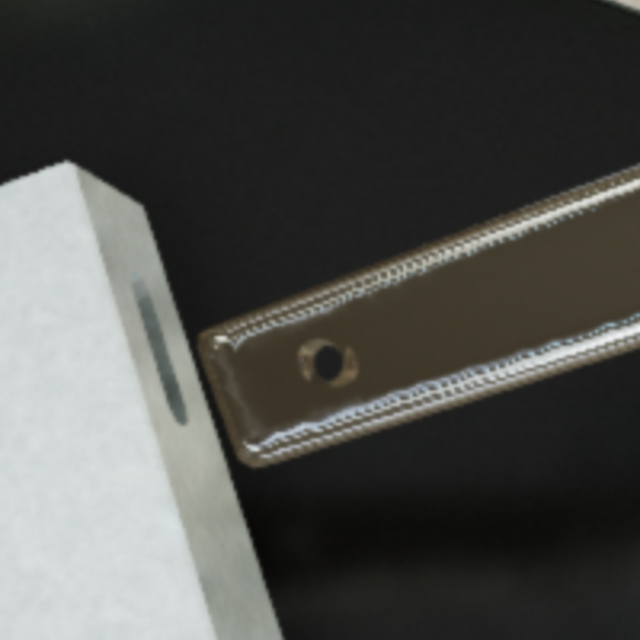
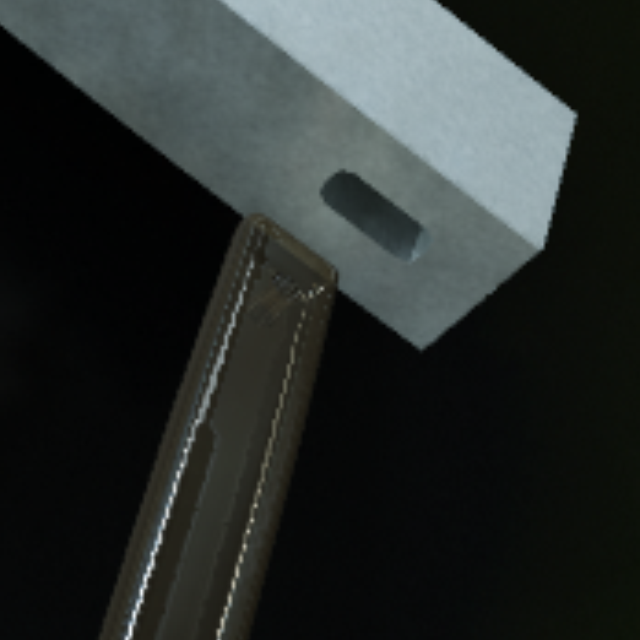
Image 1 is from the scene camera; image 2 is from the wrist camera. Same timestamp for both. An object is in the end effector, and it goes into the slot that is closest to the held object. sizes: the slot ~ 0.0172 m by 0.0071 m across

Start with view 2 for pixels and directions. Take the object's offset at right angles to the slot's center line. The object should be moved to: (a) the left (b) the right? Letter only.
b

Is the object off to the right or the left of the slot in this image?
The left

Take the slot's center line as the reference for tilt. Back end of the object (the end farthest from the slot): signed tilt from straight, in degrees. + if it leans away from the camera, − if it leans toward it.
-6°

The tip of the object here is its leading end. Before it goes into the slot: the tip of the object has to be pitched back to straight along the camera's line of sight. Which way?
Toward the lens

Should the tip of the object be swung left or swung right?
It should be swung right.

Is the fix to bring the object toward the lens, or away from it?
Toward the lens, 9.5 mm.

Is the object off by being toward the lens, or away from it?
Away from the lens, 9.5 mm.
